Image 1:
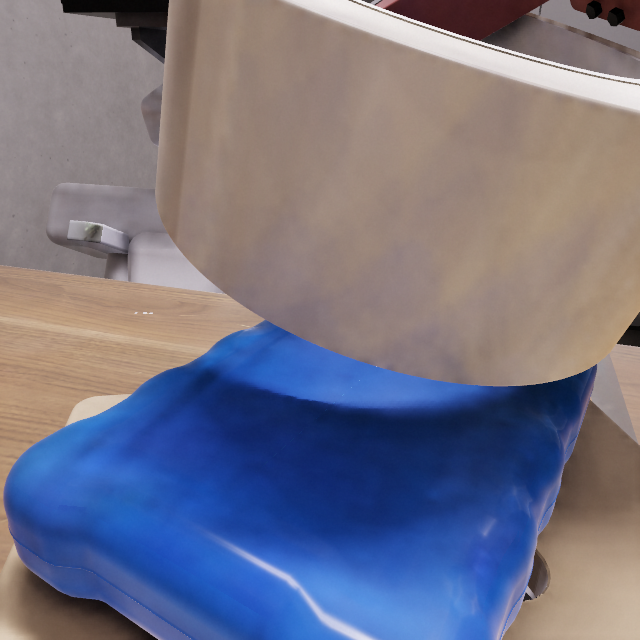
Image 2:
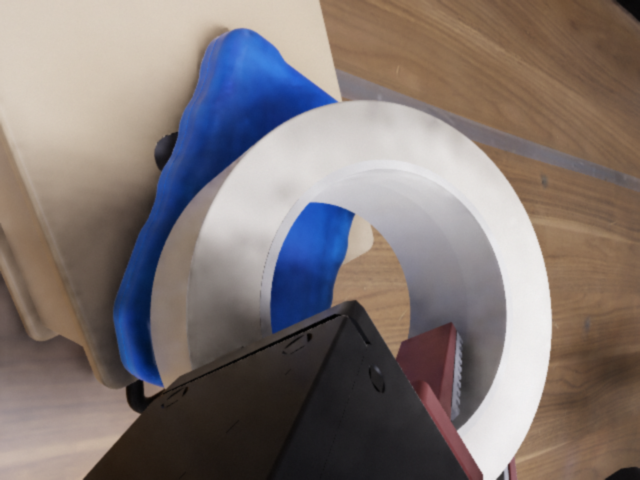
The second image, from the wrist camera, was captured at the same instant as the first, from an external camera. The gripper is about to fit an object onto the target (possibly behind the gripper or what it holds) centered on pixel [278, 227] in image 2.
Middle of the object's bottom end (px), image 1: [396, 222]
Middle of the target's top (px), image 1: [371, 367]
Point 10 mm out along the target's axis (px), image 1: [373, 328]
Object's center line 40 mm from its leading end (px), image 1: [455, 58]
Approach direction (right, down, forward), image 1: [-0.02, 0.91, 0.42]
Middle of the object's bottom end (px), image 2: [319, 312]
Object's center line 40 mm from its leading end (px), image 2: [381, 310]
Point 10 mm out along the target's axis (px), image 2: [294, 228]
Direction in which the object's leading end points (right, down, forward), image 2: [-0.45, 0.13, 0.89]
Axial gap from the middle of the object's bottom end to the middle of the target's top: 26.6 mm
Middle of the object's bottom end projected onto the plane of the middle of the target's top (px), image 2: [273, 303]
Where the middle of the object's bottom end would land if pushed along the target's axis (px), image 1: [389, 317]
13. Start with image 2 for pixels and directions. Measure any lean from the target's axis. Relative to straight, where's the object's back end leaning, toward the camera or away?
It's leaning toward the camera.
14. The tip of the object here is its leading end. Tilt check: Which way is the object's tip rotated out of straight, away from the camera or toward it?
The tip is rotated 16° away from the camera.
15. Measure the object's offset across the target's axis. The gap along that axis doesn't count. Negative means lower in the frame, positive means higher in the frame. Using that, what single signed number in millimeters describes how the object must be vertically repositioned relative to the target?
+29.3 mm
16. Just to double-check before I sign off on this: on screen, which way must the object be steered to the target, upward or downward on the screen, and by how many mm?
Upward, 29.3 mm
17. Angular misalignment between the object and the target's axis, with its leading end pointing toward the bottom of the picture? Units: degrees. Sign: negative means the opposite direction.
7
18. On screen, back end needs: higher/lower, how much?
Lower, 7°
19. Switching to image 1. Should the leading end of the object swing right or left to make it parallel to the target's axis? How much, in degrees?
Right, 14 degrees
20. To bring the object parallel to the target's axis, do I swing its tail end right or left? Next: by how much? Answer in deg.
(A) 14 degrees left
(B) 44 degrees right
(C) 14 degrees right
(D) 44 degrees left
A
